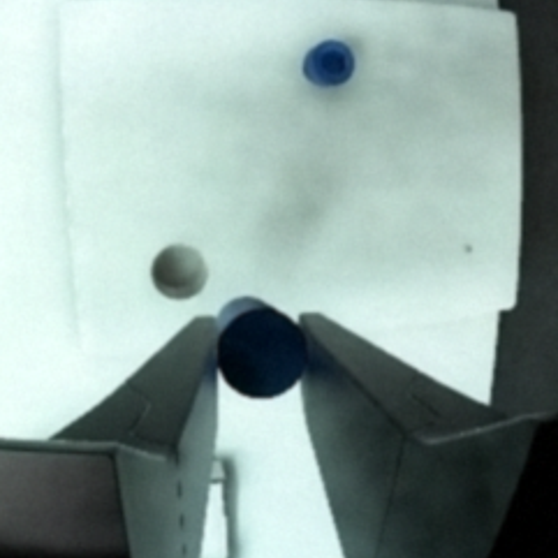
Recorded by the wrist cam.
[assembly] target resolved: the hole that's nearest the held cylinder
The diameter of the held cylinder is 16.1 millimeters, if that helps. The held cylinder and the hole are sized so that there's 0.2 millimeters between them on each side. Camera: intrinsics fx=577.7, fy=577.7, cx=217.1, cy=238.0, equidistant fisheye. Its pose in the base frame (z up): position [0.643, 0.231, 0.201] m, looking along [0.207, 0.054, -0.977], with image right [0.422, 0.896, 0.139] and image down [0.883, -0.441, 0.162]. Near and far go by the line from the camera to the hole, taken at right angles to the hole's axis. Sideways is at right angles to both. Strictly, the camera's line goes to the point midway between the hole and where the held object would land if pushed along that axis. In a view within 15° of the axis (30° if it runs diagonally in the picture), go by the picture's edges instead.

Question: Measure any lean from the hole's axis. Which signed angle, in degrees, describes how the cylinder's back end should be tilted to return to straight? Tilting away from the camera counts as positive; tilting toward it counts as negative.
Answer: +14.6°

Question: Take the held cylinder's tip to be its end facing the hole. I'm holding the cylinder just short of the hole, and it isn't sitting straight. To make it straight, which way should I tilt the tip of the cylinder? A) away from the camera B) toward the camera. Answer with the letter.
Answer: B

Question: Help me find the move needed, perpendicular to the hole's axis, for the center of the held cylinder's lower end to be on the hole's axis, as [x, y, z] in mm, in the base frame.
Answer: [-14.9, -9.5, 0.0]

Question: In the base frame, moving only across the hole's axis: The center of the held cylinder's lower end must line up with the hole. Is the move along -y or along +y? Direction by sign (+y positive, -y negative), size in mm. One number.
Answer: -9

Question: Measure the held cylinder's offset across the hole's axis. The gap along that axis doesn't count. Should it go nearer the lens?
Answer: Yes

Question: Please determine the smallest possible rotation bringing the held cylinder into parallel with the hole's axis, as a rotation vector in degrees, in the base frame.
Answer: [-1, 15, 0]

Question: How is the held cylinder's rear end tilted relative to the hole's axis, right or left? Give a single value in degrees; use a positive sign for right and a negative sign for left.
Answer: -1.3

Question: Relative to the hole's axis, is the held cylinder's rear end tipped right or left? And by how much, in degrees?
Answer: Left, 1.3 degrees

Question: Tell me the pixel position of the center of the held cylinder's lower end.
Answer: (245, 327)

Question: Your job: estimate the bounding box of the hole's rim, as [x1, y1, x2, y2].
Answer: [151, 243, 208, 299]

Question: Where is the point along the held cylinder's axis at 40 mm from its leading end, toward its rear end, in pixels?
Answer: (258, 347)

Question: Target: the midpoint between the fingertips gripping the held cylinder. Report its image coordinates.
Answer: (248, 340)

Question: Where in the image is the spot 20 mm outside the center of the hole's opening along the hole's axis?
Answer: (186, 289)

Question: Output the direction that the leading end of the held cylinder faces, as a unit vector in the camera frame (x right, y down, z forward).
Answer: [-0.01, 0.06, 1.00]

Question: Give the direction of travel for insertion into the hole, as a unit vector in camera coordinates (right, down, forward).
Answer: [-0.14, -0.16, 0.98]

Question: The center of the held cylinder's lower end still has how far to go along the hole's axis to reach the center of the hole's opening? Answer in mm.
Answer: Can't tell exactly from nearly end-on: roughly 12 to 30 mm. A side view would help.

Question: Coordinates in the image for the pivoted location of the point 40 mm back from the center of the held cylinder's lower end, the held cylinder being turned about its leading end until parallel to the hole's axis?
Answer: (284, 390)

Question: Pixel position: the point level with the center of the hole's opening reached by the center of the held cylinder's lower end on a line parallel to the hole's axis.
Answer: (230, 301)
